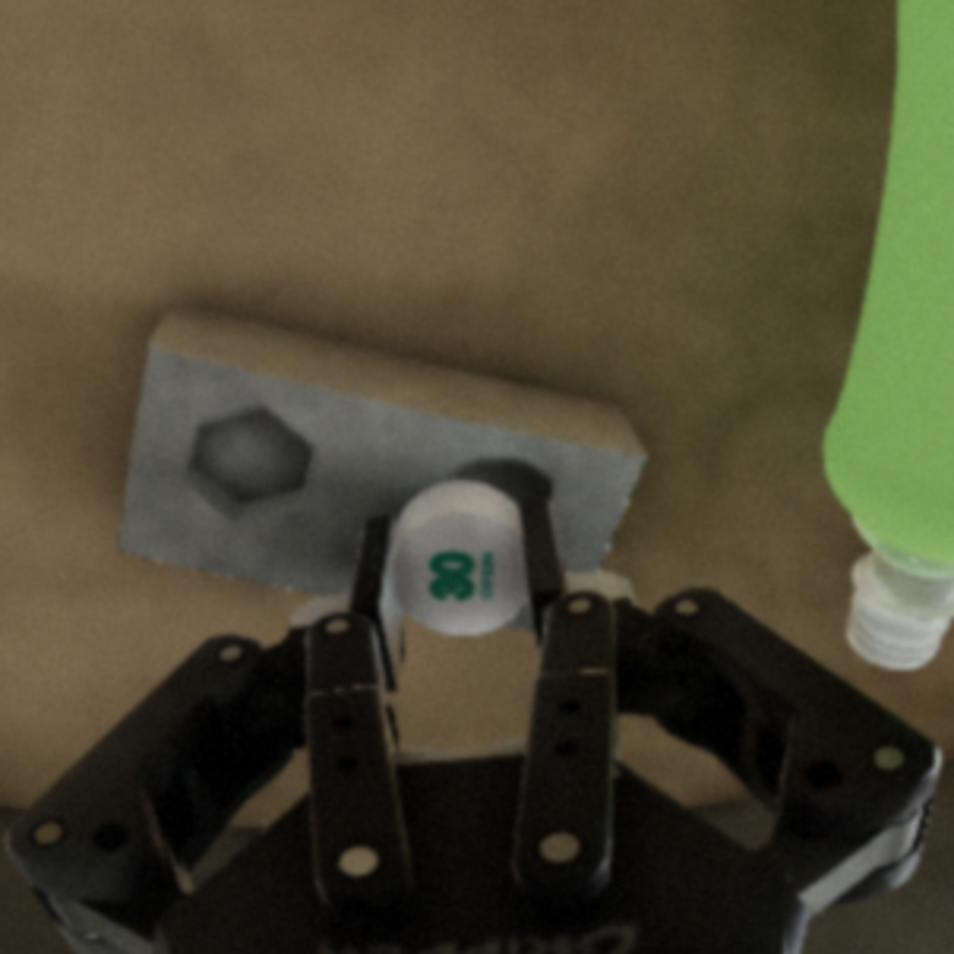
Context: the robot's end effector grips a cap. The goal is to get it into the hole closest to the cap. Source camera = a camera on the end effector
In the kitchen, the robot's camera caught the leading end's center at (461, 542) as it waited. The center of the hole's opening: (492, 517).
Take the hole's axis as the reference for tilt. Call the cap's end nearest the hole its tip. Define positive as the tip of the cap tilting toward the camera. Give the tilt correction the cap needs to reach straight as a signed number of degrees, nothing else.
8
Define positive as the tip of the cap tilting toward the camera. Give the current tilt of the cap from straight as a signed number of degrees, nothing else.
-8
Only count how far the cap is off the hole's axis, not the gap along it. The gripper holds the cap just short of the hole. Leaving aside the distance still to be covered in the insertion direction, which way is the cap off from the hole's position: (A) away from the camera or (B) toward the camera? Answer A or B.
A
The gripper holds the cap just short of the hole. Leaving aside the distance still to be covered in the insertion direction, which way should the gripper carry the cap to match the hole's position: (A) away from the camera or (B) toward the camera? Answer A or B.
B
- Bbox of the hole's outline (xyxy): [422, 457, 560, 572]
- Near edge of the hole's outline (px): (479, 458)
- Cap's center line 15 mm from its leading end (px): (463, 574)
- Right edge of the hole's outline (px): (559, 501)
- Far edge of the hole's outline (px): (503, 571)
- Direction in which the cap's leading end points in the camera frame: [-0.06, -0.18, 0.98]
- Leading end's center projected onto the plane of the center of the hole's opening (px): (459, 530)
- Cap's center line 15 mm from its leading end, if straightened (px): (469, 582)
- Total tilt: 9°
